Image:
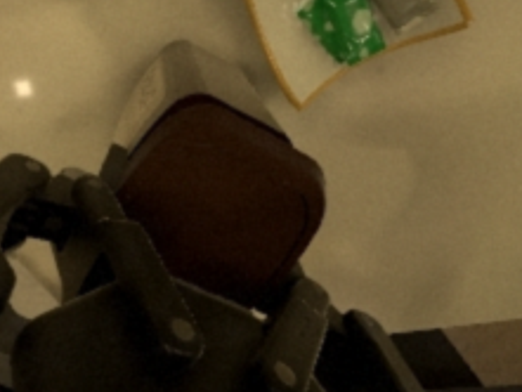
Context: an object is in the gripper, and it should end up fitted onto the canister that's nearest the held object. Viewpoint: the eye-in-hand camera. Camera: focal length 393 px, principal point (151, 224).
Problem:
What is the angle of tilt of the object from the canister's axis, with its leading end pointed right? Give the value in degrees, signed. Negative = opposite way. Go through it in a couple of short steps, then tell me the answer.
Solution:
Leading end at (189, 237)
10 mm back along its center line: (188, 254)
If it were straight, that would be at (191, 254)
The difference has a component of 3.4 px left
At about 2.77 px/mm, that's 3.4 / 2.77 = 1.2 mm
Its tail end leans asin(1.2 / 10) = 7° that way, so its leading end points right
Answer: +7
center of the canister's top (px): (185, 210)
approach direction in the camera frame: [0.00, -0.58, 0.82]
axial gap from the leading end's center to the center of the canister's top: 18.2 mm
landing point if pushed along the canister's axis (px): (186, 211)
